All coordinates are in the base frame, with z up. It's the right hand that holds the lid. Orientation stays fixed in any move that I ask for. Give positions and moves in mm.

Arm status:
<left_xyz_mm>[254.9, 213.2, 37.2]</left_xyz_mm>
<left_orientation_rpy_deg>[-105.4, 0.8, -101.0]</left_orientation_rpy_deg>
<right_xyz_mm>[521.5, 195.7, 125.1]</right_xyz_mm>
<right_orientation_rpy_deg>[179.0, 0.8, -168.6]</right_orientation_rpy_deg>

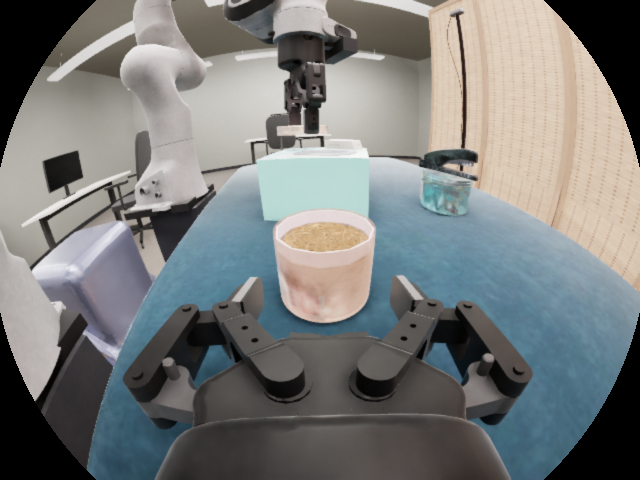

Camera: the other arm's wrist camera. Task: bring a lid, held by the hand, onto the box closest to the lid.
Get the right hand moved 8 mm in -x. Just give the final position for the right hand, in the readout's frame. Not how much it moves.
[513.5, 195.7, 125.1]
